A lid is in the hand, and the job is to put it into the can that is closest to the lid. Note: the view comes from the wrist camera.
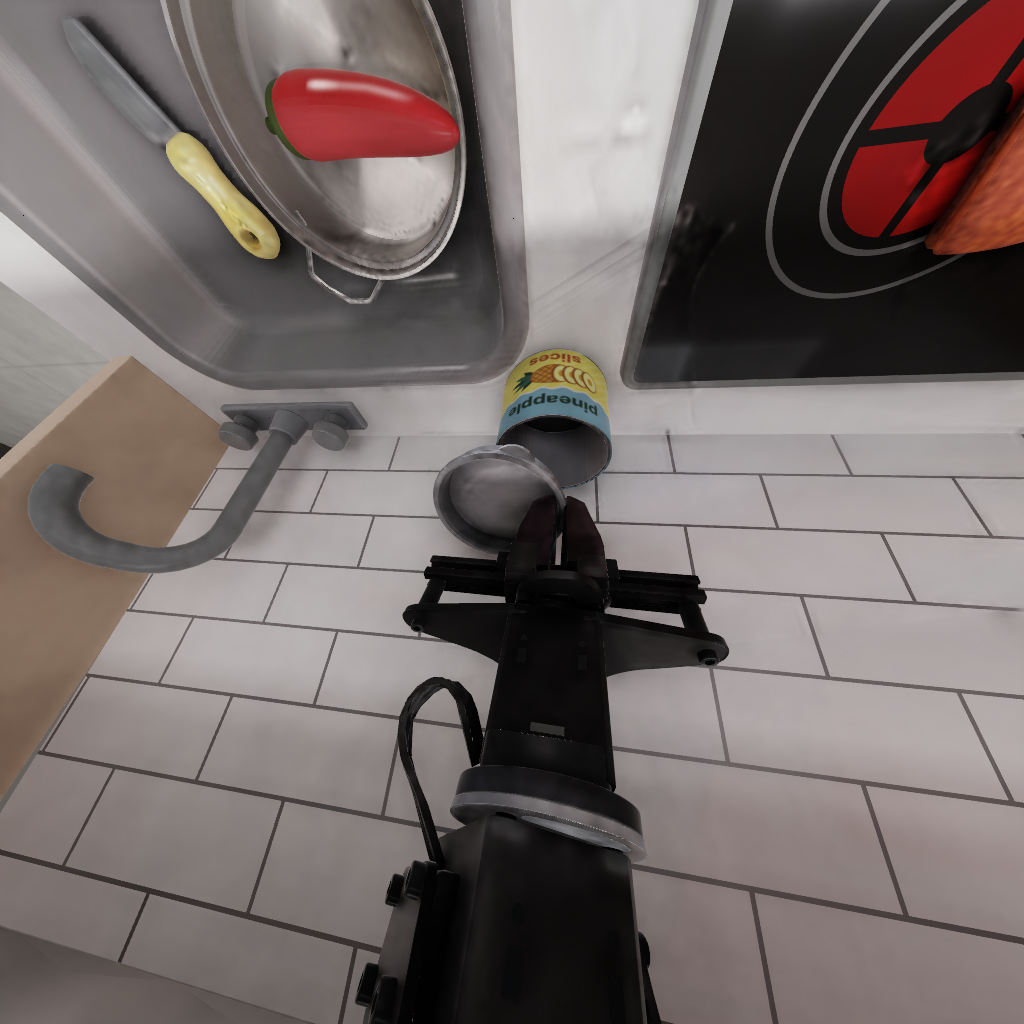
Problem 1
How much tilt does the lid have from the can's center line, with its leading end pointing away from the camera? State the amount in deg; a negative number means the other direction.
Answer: 19
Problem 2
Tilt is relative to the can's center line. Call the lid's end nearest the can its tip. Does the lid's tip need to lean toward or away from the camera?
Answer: It needs to lean toward the camera.
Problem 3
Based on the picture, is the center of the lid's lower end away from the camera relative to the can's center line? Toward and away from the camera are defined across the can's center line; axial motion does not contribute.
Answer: No
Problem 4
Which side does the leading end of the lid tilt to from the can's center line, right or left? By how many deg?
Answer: Right, 5 degrees
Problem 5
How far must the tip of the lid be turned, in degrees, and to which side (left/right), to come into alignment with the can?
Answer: 5 degrees, left
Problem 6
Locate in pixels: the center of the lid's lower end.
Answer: (502, 496)
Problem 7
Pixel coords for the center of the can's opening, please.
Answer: (551, 457)
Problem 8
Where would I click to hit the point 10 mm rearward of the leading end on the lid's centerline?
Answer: (498, 509)
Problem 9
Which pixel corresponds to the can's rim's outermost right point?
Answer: (606, 462)
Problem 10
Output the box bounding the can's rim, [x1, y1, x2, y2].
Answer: [498, 417, 608, 487]
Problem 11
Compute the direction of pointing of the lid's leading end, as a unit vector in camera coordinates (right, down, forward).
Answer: [0.17, -0.66, 0.73]
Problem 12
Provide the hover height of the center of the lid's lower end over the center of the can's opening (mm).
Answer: 29.4 mm
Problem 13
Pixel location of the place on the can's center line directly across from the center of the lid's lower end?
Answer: (549, 503)
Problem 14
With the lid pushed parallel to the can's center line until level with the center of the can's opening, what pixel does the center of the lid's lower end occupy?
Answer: (508, 451)
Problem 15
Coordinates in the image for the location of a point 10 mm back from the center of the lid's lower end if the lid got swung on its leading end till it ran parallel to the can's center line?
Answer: (500, 513)
